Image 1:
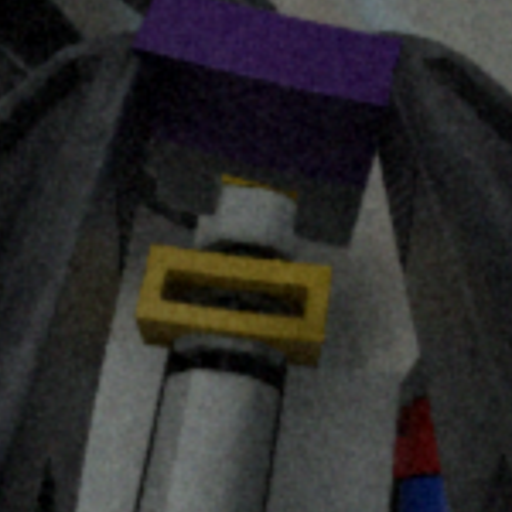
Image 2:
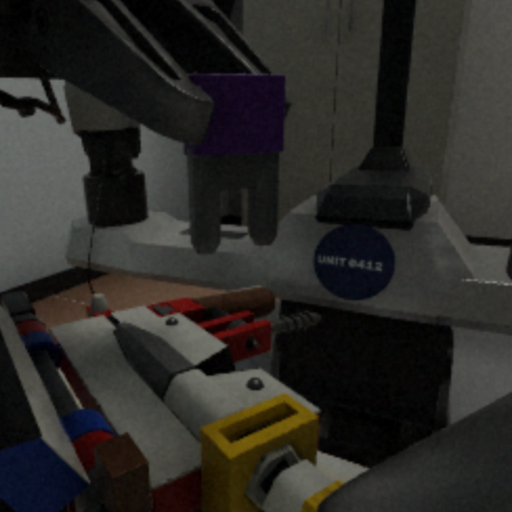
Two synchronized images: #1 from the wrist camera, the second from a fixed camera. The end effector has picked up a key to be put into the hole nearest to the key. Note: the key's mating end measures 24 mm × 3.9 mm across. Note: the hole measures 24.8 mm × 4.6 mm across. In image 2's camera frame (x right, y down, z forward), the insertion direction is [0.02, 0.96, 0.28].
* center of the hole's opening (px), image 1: (234, 294)
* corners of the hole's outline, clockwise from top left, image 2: (217, 430), (284, 401), (299, 412), (230, 443)
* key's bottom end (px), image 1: (255, 223)
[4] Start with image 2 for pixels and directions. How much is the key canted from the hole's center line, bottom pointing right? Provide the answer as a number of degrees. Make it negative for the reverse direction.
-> 0
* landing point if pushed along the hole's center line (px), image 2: (235, 413)
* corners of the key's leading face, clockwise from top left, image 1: (173, 191), (346, 233), (341, 252), (166, 208)
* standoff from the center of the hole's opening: 50.5 mm
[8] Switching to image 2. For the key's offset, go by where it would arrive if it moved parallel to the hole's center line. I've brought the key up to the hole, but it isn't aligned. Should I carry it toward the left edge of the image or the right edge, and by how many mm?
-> The right edge, 7.1 mm
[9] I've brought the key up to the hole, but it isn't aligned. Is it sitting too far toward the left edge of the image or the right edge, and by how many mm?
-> The left edge, 7.1 mm
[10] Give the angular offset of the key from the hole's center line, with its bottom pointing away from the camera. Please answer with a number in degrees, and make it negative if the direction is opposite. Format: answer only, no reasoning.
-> 1
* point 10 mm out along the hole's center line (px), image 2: (260, 390)
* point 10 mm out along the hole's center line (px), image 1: (234, 276)
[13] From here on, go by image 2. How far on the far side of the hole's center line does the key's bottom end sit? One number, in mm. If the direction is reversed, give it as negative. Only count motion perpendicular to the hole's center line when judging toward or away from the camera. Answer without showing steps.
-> 3.1
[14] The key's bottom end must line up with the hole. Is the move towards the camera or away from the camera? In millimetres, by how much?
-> towards, 3.1 mm
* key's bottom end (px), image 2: (235, 249)
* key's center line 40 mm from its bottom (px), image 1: (267, 59)
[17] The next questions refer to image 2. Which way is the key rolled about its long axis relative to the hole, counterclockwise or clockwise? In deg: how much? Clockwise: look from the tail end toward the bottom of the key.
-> clockwise, 8 degrees
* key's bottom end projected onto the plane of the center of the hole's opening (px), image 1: (251, 331)
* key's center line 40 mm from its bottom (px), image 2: (233, 87)
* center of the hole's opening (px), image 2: (259, 421)
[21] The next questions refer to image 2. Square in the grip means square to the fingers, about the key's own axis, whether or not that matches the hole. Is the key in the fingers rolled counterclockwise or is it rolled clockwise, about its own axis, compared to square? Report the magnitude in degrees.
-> clockwise, 15 degrees
